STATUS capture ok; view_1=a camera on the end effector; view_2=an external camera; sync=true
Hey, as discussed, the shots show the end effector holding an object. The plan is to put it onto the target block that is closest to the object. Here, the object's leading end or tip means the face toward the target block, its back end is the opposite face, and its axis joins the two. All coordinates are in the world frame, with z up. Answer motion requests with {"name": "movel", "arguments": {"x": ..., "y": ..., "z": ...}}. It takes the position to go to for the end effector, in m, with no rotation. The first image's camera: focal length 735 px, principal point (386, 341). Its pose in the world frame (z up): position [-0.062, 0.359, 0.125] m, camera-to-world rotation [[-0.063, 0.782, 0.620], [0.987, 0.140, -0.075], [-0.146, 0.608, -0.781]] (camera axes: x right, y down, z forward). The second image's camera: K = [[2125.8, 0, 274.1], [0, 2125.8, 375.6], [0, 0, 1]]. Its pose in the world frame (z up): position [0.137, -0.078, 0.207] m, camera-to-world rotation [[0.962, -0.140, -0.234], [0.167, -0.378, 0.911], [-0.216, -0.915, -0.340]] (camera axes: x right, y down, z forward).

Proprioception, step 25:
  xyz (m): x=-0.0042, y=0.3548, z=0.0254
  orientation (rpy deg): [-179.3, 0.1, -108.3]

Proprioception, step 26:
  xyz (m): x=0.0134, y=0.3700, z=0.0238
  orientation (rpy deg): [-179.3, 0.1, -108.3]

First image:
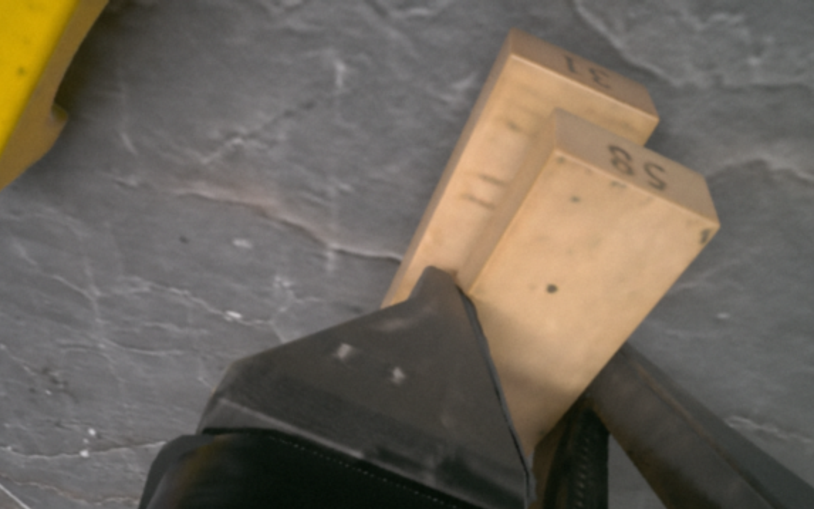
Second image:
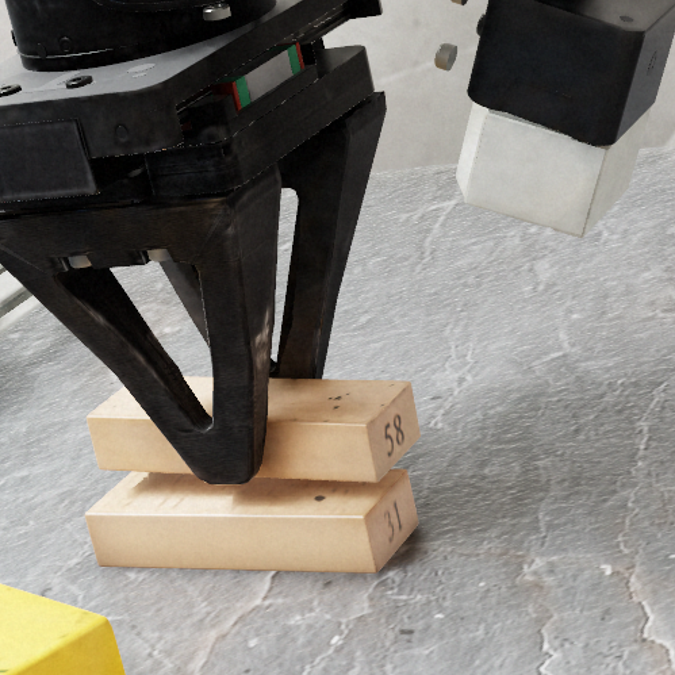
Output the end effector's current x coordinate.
0.0134 m
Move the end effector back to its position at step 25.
{"name": "movel", "arguments": {"x": -0.0042, "y": 0.3548, "z": 0.0254}}
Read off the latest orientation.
[-179.3, 0.1, -108.3]
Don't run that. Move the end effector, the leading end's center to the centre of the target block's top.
{"name": "movel", "arguments": {"x": 0.0094, "y": 0.3641, "z": 0.0175}}
